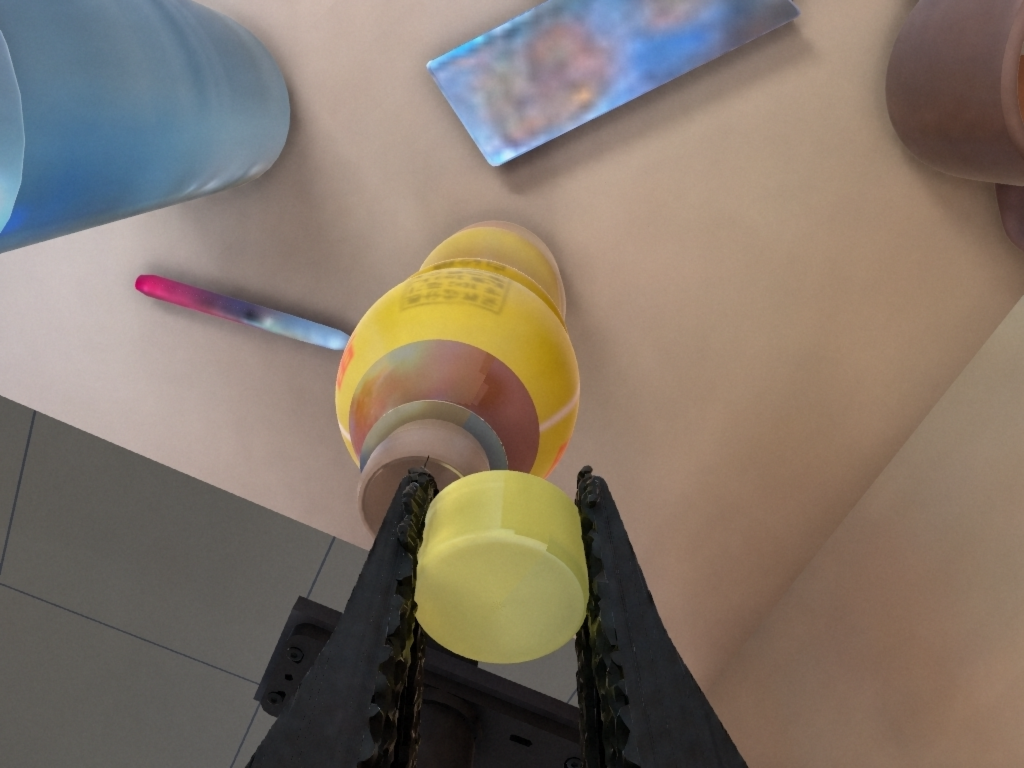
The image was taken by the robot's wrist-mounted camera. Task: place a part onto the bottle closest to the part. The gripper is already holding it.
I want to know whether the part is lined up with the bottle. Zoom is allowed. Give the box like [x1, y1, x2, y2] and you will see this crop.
[240, 150, 810, 720]
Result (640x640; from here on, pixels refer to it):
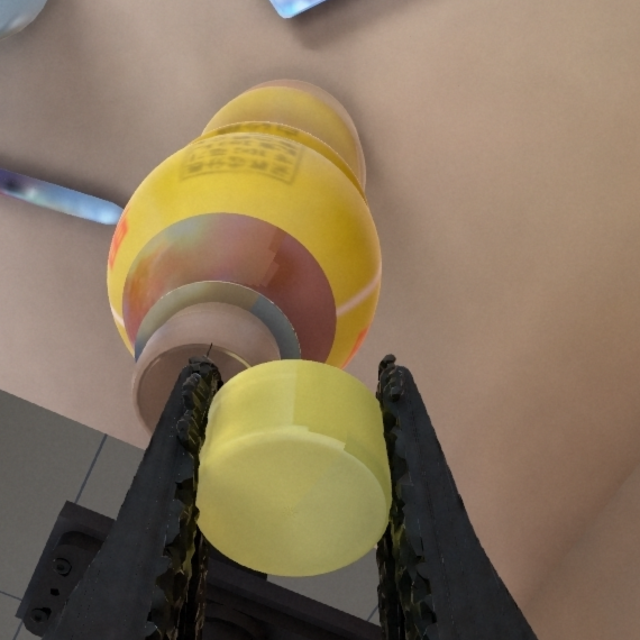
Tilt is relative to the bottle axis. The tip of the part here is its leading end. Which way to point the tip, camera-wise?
Away from the camera.
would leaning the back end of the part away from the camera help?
no
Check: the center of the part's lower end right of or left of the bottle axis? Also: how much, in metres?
0.017 m right
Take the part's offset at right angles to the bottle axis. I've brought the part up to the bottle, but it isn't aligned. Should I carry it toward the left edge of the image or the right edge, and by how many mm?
The left edge, 17 mm
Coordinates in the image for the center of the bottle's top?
[202, 403]
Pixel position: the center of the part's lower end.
[296, 433]
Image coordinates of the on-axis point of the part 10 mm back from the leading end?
[292, 477]
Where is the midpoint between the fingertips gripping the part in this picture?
[296, 374]
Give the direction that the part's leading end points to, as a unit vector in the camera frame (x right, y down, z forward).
[0.04, -0.46, 0.89]
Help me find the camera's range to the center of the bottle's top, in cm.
13.1 cm
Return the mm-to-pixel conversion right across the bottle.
5.7
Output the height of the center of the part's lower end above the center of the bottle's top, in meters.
0.007
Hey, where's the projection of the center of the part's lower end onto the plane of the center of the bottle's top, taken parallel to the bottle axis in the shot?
[298, 410]
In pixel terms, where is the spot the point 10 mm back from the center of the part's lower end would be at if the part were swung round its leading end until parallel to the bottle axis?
[292, 471]
